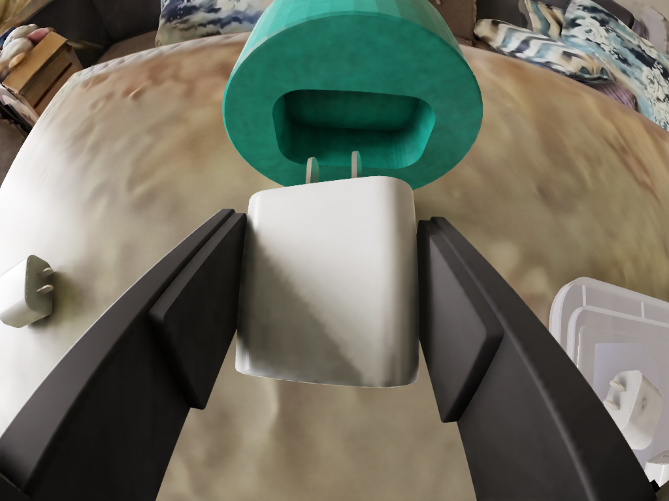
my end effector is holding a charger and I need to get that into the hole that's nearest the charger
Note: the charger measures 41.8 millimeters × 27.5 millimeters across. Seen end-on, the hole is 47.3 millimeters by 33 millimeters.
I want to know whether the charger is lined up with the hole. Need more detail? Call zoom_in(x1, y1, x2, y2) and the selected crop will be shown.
zoom_in(110, 30, 520, 440)
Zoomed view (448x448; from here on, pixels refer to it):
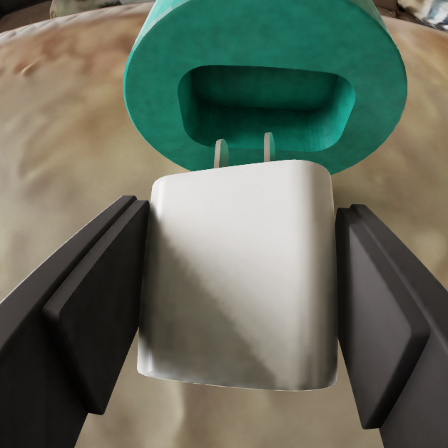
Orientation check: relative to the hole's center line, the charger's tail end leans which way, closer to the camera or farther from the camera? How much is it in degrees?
Farther, 6°
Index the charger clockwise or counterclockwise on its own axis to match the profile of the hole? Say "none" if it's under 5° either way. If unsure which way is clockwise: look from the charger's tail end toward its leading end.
Clockwise
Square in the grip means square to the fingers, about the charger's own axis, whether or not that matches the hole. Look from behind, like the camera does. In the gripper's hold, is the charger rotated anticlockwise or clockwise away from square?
It's rotated anticlockwise by 17 degrees.
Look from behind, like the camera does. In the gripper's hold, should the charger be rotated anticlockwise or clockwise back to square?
It should be rotated clockwise by 17 degrees.
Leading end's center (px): [245, 137]
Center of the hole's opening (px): [265, 113]
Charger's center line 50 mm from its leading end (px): [240, 338]
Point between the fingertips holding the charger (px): [241, 246]
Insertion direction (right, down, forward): [0.03, -0.93, 0.37]
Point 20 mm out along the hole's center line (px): [265, 171]
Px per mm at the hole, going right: 3.6
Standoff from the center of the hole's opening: 9.3 mm
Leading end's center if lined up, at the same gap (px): [265, 138]
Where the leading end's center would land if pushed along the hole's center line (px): [246, 112]
